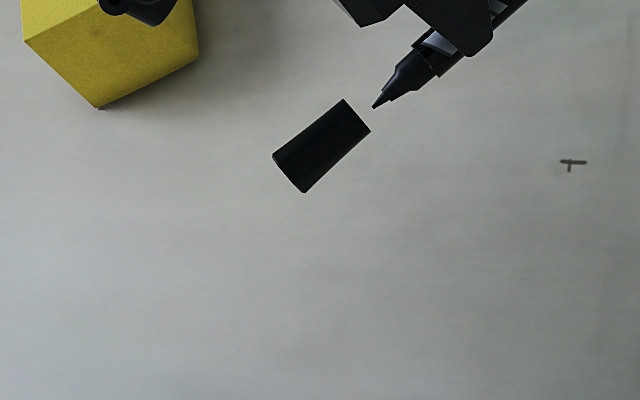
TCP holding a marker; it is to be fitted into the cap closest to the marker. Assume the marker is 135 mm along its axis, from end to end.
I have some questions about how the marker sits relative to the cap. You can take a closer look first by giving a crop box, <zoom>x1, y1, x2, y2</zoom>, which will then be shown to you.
<zoom>320, 50, 440, 170</zoom>
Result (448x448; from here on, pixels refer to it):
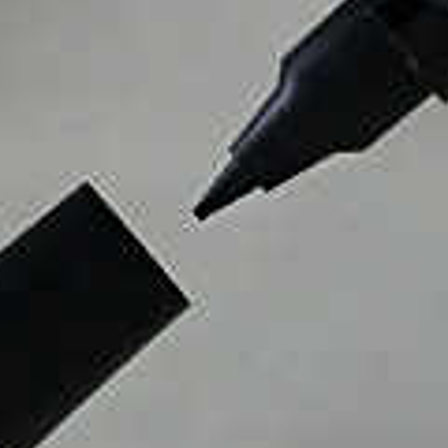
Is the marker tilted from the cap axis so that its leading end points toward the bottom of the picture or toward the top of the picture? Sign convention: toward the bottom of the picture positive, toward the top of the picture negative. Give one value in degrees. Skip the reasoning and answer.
1
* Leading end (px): (196, 216)
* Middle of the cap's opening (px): (139, 242)
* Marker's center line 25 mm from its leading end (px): (407, 30)
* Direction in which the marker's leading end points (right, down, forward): [-0.75, 0.66, 0.06]
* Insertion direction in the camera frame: [-0.76, 0.65, 0.04]
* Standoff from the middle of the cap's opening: 5.4 mm
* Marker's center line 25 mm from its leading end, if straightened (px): (410, 33)
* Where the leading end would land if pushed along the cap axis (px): (150, 255)
